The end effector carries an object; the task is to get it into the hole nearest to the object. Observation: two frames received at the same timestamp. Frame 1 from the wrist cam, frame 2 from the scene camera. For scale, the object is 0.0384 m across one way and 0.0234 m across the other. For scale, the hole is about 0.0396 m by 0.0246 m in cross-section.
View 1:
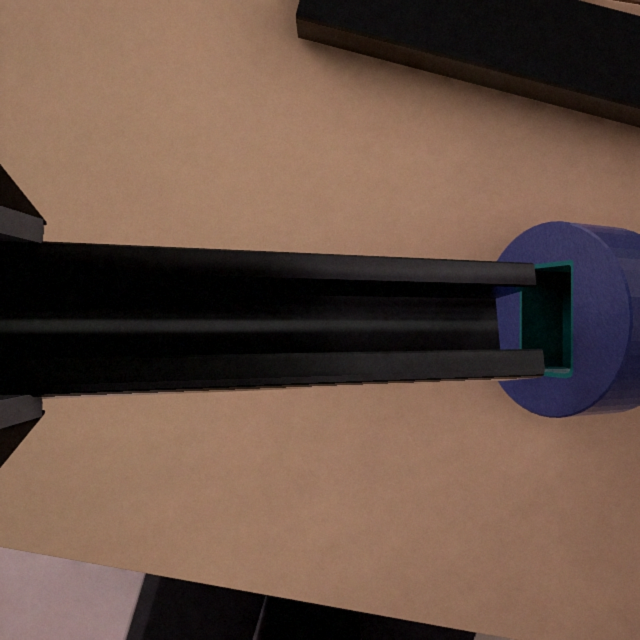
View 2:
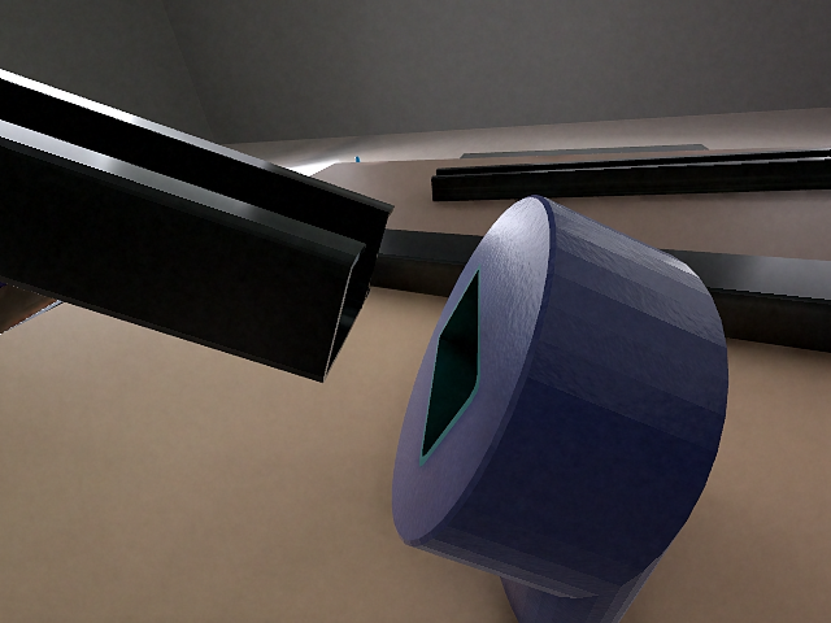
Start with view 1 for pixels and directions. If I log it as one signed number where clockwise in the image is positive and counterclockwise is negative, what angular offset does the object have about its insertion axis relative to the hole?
-8°

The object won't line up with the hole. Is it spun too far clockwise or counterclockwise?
It's spun 8° too far counterclockwise.

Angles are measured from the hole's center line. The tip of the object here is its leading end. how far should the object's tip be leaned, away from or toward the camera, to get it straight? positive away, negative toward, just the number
+4°

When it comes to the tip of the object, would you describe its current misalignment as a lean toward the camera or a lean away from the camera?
Toward

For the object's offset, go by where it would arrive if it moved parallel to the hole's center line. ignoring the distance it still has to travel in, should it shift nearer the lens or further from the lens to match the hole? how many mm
further from the lens, 10 mm

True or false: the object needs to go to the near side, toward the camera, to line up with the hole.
False

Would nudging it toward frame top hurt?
No

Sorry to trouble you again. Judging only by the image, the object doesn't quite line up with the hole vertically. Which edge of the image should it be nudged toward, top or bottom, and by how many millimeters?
Top, 2 mm
